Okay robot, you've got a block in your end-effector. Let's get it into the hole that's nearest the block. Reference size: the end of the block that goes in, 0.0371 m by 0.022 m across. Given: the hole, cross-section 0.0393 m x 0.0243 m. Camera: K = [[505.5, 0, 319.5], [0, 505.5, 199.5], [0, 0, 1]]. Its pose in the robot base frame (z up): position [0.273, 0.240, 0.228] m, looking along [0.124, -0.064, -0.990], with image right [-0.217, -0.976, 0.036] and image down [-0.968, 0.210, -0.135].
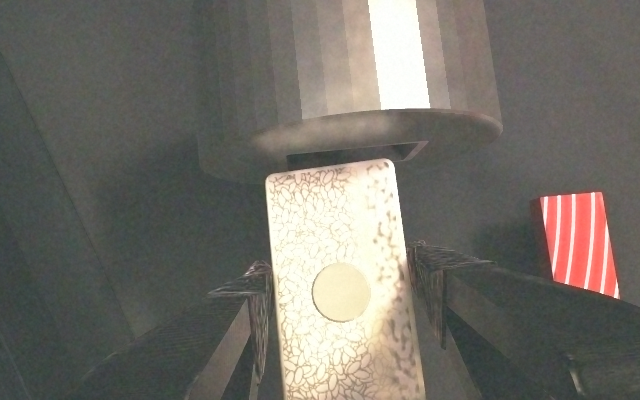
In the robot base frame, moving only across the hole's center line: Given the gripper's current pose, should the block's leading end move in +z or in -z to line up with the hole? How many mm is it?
-z, 4.9 mm
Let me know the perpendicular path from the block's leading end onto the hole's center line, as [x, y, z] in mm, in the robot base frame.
[-0.8, -6.5, -4.9]
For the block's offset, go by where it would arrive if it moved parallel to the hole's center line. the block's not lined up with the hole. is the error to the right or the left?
to the left
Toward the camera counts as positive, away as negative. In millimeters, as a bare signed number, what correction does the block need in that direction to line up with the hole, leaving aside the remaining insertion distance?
-5.5
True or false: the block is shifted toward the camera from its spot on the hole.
True
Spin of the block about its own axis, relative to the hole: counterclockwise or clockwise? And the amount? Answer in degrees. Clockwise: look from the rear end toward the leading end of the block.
Counterclockwise, 9°
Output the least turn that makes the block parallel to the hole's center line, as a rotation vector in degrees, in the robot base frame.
[-1, -5, 0]
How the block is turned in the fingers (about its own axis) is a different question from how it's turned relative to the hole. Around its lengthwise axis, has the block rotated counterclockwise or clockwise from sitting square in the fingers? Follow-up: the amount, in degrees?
Counterclockwise, 8°
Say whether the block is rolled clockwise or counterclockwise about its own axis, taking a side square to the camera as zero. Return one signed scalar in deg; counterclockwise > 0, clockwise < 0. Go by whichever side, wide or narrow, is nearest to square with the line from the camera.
5
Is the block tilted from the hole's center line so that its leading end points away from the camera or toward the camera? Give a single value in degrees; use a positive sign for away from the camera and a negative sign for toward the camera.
5
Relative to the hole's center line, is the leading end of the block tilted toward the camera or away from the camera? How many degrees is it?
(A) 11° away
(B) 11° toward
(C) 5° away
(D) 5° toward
C
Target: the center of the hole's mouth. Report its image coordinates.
[349, 157]
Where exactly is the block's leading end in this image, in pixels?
[331, 174]
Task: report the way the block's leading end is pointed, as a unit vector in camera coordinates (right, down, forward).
[-0.10, -0.97, 0.22]
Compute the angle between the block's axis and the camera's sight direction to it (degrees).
75°
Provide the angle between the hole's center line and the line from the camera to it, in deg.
78°
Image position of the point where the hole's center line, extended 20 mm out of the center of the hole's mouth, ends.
[356, 220]
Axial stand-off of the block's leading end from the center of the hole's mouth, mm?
5.7 mm
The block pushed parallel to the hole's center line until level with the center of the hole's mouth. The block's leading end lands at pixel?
[329, 156]
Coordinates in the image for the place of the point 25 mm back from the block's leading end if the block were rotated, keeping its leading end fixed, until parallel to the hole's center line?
[340, 257]
